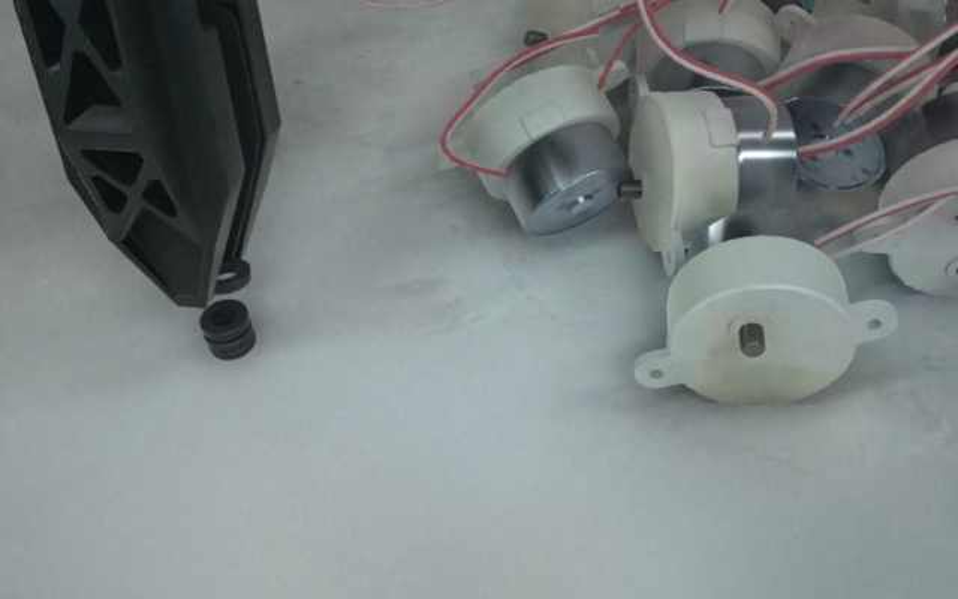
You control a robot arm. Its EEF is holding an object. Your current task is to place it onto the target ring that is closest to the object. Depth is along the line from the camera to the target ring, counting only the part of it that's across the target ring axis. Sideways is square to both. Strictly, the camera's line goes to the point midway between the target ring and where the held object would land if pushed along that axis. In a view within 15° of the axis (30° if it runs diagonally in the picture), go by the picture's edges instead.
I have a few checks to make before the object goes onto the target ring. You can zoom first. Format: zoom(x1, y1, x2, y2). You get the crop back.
zoom(190, 240, 340, 390)
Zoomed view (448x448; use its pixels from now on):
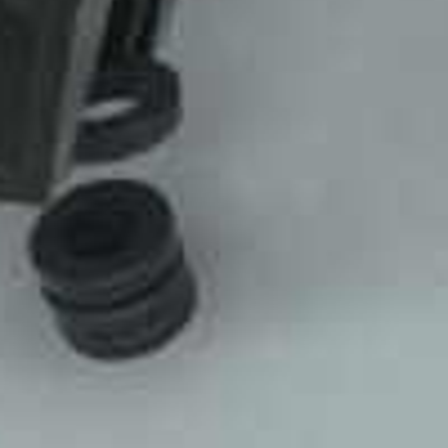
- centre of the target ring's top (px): [99, 229]
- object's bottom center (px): [110, 122]
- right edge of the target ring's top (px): [170, 202]
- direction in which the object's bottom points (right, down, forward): [0.08, 0.81, 0.58]
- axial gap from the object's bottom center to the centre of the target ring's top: 10 mm
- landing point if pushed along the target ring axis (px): [149, 225]
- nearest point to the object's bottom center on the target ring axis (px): [58, 126]
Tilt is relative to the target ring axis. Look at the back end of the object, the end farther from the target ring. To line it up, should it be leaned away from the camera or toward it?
Toward it
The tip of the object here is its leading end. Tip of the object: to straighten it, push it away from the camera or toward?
Away
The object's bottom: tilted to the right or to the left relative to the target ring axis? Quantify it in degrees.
5° left
